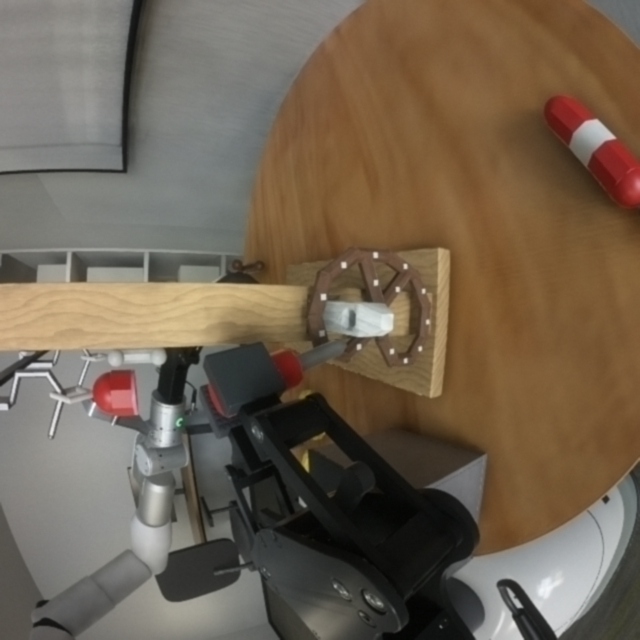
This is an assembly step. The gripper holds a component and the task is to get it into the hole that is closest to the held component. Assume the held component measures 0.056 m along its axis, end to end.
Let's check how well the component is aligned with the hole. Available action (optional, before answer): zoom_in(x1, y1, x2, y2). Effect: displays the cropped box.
zoom_in(260, 270, 400, 410)
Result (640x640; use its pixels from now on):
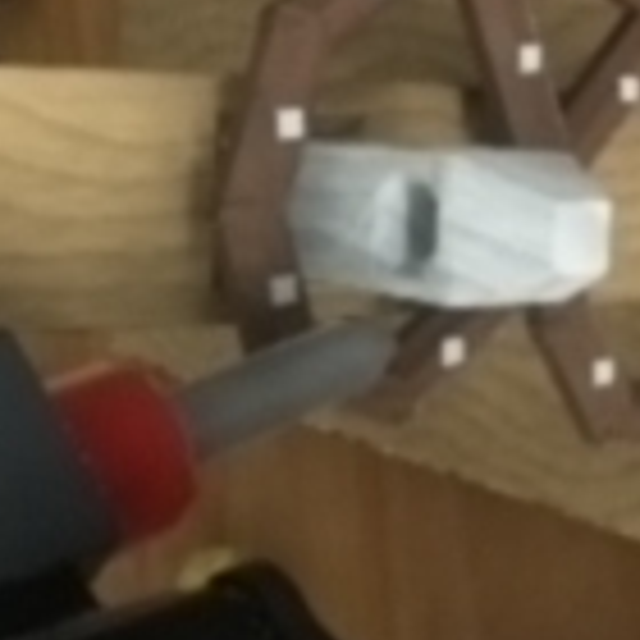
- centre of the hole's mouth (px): (404, 222)
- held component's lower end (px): (387, 340)
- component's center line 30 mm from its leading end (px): (110, 458)
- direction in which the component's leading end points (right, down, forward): [0.74, -0.25, 0.63]
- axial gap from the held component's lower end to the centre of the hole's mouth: 2 mm
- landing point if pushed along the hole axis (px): (404, 338)
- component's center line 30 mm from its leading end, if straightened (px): (67, 359)
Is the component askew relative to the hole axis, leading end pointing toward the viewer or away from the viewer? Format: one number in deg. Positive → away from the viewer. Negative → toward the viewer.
9.0
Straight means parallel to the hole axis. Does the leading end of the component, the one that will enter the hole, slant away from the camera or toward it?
away
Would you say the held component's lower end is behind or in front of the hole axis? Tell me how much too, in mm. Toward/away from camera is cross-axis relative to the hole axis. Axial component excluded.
behind, 1 mm
